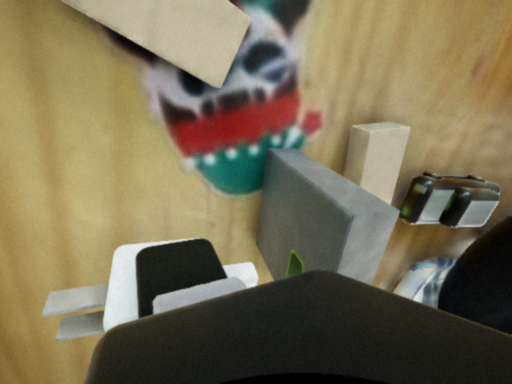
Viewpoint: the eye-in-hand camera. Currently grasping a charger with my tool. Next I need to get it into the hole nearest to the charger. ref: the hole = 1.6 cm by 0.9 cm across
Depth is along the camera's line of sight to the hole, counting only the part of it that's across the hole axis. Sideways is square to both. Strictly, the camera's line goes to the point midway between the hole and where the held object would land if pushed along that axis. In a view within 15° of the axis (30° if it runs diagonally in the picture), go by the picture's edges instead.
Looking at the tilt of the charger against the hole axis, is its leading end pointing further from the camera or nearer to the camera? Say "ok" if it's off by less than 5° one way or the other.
ok
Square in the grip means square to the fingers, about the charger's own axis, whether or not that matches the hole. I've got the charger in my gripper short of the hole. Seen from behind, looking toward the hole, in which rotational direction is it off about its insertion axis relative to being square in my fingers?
Clockwise
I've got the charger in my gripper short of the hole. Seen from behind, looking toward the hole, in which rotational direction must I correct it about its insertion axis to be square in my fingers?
Counter-clockwise
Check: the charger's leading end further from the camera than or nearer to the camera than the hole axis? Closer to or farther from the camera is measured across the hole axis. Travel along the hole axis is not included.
nearer
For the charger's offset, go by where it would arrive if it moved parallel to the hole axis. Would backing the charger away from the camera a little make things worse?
No
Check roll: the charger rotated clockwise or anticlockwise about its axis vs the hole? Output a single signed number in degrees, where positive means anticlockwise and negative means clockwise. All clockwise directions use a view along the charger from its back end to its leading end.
-10
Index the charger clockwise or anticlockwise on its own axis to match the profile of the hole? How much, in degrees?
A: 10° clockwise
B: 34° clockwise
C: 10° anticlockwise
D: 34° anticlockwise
C
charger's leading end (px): (252, 282)
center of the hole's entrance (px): (293, 274)
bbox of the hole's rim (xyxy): [285, 250, 303, 298]
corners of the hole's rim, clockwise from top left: (292, 250), (303, 265), (295, 298), (285, 281)
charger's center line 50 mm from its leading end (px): (84, 311)
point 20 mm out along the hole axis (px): (243, 282)
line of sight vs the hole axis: 65°
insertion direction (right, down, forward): [0.95, -0.04, 0.32]
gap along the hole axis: 17 mm
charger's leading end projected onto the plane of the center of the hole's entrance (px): (296, 274)
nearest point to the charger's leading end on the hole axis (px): (251, 281)
